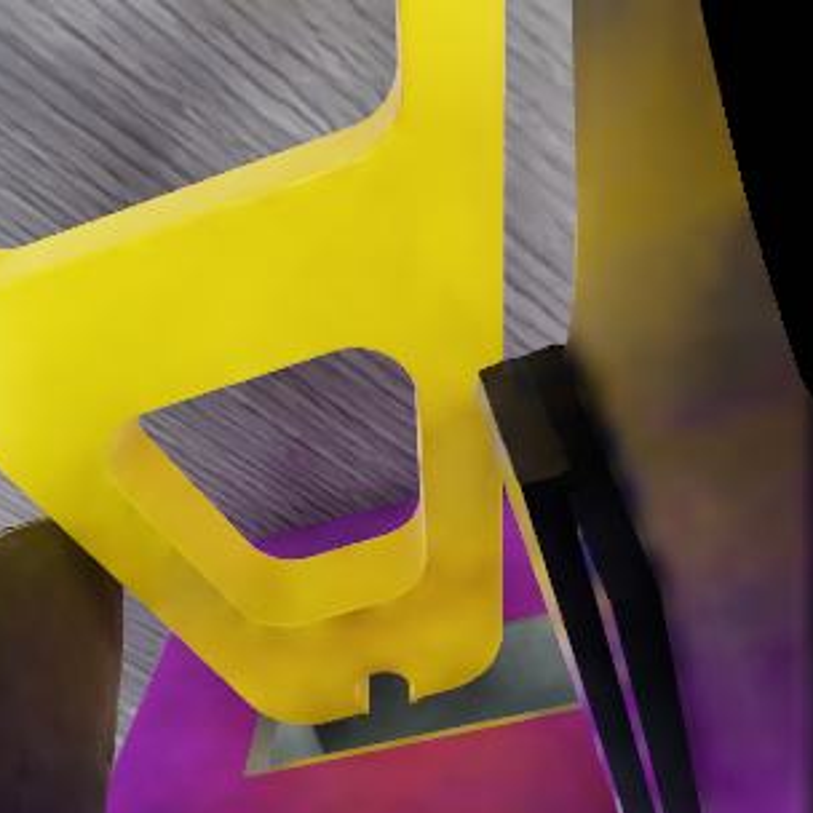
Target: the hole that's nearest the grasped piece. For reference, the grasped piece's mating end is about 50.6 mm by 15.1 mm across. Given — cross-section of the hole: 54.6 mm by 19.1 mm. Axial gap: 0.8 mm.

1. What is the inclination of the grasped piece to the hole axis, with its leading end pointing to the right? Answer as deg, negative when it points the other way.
2
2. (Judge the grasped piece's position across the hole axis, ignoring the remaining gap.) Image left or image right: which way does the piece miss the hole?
Image left
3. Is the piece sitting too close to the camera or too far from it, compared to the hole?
Too far
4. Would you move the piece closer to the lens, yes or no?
Yes
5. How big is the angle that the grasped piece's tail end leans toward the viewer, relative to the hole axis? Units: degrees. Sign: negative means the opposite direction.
4
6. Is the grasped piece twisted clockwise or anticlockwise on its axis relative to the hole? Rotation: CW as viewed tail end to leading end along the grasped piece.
anticlockwise
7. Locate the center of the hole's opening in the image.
(460, 679)
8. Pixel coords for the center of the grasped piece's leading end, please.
(389, 672)
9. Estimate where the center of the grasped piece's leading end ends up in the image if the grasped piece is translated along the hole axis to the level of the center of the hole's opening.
(391, 676)
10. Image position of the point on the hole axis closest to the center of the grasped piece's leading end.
(459, 674)
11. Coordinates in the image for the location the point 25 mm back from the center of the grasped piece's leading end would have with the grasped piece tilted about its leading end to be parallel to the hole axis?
(331, 529)
